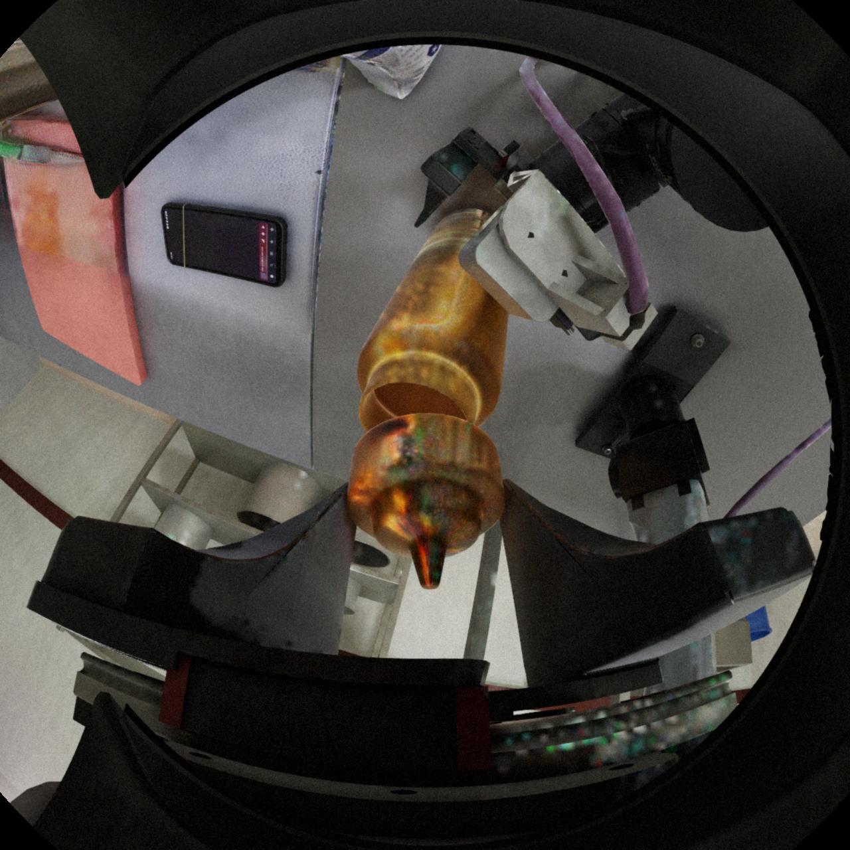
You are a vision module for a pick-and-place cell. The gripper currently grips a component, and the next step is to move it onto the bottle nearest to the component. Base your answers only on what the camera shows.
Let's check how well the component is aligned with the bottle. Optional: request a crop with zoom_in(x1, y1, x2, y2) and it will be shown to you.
zoom_in(280, 270, 670, 660)
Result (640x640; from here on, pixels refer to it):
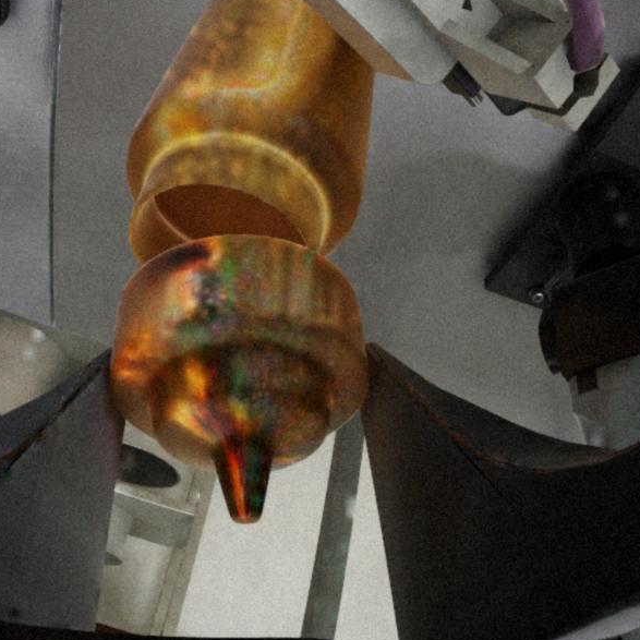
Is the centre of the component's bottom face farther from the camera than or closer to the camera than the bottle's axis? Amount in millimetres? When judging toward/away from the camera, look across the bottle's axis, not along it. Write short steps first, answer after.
Leading end at (238, 322), bottle at (219, 255)
Gap along the axis ≈ 22.1 mm
Pushed straight on, it lands at (256, 255)
Its miss has a component of 10.6 px closer to the camera
Scale that way ≈ 2.52 px/mm
Offset = 10.6 / 2.52 = 4.2 mm
Answer: 4.2 mm closer
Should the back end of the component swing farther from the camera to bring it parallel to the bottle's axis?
Yes
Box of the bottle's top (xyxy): [127, 180, 315, 315]
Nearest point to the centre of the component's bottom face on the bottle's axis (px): (197, 321)
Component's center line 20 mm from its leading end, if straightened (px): (218, 394)
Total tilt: 14°
